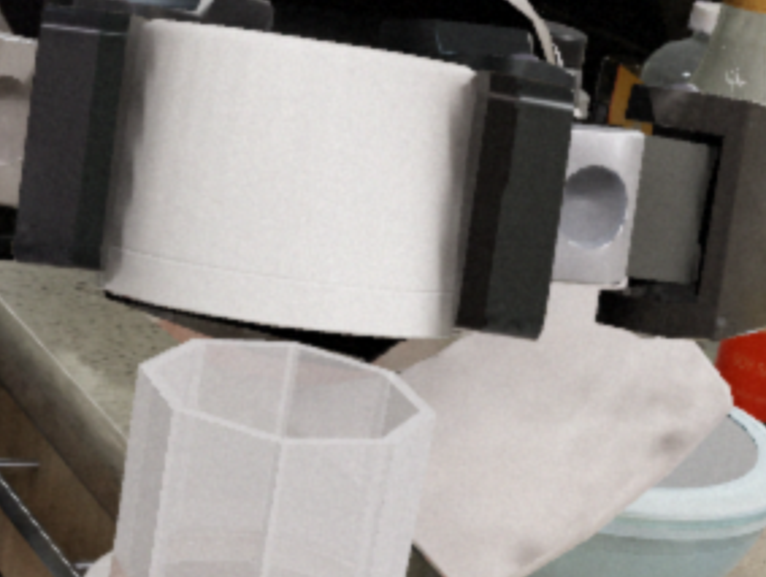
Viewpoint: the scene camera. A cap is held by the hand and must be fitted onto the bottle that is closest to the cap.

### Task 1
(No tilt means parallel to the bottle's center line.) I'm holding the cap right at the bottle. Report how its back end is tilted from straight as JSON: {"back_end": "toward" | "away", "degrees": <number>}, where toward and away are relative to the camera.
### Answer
{"back_end": "away", "degrees": 12}
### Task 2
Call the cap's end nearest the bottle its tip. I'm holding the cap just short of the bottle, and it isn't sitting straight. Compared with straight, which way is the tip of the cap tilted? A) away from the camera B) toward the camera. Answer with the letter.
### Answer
B
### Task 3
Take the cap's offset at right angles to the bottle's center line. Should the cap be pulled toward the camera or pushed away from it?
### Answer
pushed
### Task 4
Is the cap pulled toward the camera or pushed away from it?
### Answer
pulled
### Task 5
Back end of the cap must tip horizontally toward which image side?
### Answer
Right
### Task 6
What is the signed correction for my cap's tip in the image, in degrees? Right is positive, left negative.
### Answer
-2°
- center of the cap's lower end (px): (280, 307)
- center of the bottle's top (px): (288, 388)
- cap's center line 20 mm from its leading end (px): (308, 82)
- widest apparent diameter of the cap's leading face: 370 px
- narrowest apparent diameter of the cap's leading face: 36 px
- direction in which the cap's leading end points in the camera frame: [-0.14, 0.98, 0.16]
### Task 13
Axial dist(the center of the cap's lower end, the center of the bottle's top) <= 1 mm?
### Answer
no
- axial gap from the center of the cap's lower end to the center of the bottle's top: 0.0083 m
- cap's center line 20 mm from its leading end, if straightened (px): (315, 88)
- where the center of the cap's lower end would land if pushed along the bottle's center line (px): (266, 393)
